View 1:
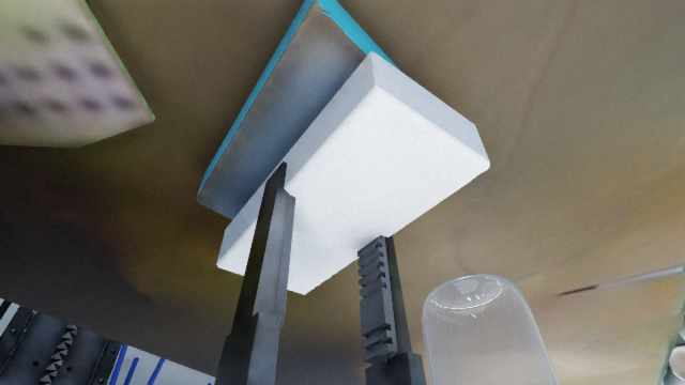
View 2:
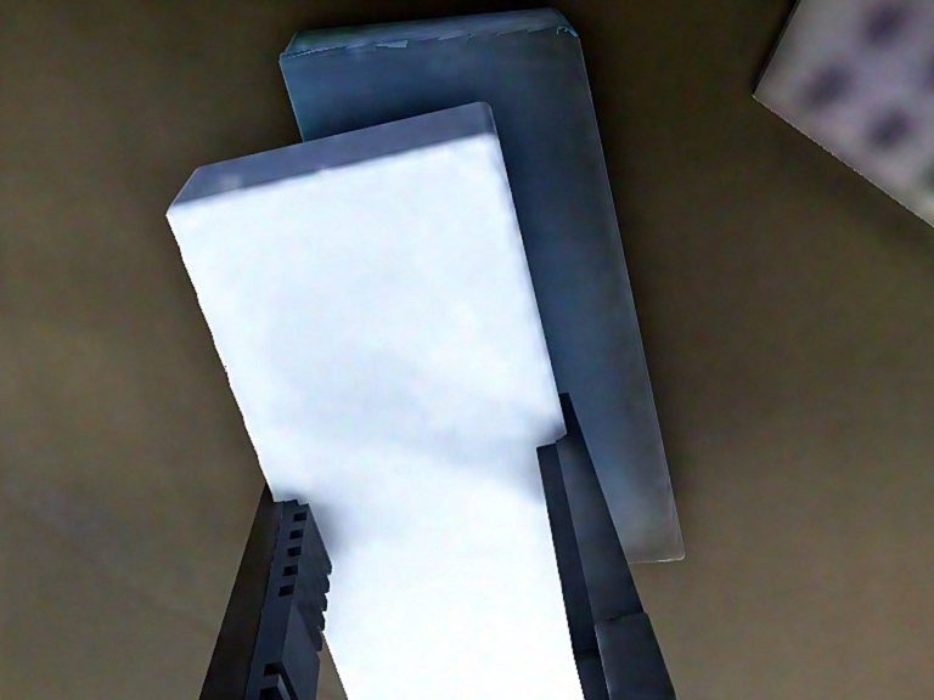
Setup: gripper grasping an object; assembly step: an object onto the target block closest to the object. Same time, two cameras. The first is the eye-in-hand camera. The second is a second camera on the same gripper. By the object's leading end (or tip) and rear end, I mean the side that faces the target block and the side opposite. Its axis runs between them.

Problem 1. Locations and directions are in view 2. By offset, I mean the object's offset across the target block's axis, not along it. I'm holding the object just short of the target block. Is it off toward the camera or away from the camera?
It's off away from the camera.

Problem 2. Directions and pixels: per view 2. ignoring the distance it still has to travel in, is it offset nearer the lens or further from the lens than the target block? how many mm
further from the lens, 9.6 mm

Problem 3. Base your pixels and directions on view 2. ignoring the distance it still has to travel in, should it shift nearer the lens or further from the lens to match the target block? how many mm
nearer the lens, 9.6 mm

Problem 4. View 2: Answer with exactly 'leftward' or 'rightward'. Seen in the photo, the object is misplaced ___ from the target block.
leftward
